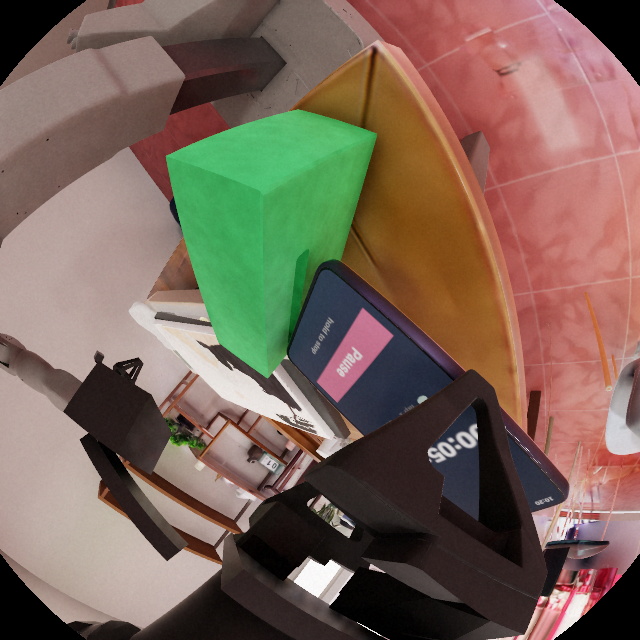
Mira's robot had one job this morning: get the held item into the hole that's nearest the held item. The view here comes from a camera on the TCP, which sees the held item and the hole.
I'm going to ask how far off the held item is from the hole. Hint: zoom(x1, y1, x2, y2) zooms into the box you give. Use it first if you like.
zoom(210, 150, 540, 480)
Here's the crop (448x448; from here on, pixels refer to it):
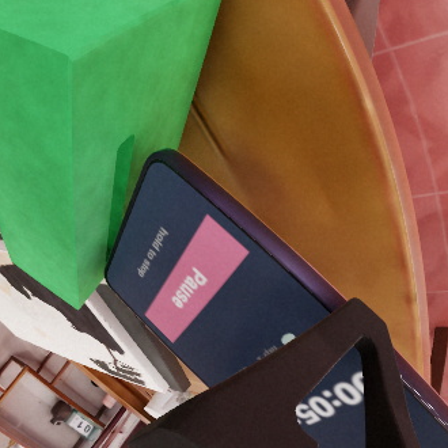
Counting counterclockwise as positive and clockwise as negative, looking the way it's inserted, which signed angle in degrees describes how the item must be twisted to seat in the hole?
13.2°
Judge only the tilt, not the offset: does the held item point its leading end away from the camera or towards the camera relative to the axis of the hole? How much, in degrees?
7.5° away
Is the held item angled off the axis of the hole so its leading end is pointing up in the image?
Yes
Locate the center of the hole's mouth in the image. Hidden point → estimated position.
(116,212)
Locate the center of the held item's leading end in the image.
(126,219)
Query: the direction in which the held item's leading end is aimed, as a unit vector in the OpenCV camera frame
[-0.69, -0.66, 0.30]
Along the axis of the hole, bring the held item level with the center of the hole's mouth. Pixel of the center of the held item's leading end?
(118,213)
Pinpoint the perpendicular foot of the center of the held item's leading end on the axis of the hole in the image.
(125,217)
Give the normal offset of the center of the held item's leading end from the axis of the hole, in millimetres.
3
